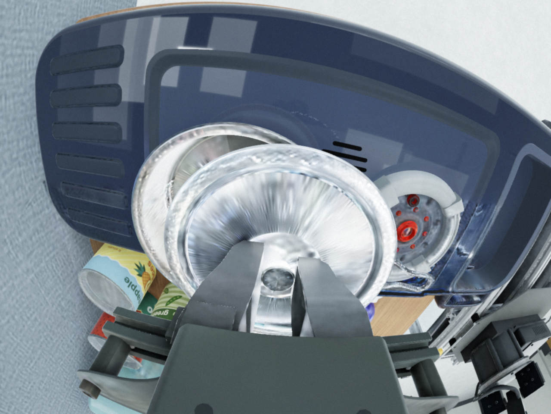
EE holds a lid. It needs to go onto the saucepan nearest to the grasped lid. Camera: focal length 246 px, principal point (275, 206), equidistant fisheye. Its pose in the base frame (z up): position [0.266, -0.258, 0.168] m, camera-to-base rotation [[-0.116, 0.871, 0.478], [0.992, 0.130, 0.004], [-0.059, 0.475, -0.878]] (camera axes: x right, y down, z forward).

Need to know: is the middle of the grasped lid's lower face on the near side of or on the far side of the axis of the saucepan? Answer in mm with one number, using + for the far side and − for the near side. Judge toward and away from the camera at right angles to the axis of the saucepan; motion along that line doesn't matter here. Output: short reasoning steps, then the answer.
Leading end at (279, 263), saucepan at (229, 239)
Gap along the axis ≈ 5.7 mm
Pushed straight on, it lands at (279, 254)
Its miss has a component of 4.9 px to the far side
Scale that way ≈ 1.79 px/mm
Offset = 4.9 / 1.79 = 2.7 mm
Answer: 2.7
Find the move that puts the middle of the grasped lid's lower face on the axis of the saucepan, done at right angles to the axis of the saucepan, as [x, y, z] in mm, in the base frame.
[-4.8, -22.5, 0.0]
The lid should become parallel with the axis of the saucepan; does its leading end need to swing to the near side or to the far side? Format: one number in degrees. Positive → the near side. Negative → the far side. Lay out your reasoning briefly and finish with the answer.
If it were straight, the lid would be seen about 42° from end-on
It's seen about 39° from end-on
Its rear end leans 42 - 39 = 3° to the near side, so its leading end points to the far side
Answer: 3
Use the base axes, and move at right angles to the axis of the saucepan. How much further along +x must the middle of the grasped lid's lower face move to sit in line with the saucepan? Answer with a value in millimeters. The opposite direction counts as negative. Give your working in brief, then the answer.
Move right ≈ -22.8 mm, along [0.09, 1.00, 0.00]
Move to the far side ≈ -2.7 mm, along [1.00, -0.09, 0.00]
x: -22.8 × 0.09 + -2.7 × 1.0 = -4.8 mm
Answer: -4.8
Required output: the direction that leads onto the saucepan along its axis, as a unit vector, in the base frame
[0.00, 0.00, -1.00]
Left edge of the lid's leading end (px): (181, 241)
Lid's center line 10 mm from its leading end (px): (278, 279)
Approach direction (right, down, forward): [0.06, -0.47, 0.88]
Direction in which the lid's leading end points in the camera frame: [0.05, -0.44, 0.90]
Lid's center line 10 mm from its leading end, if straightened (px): (277, 280)
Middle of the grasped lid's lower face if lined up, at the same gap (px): (226, 247)
